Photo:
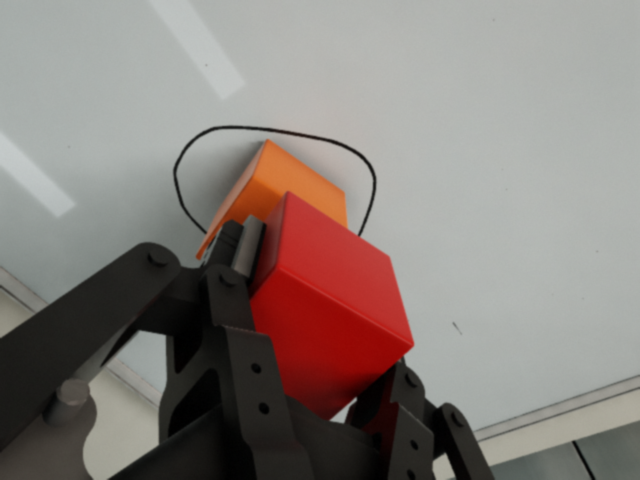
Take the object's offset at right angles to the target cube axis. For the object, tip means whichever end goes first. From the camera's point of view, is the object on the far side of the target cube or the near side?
The near side

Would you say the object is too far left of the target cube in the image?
No
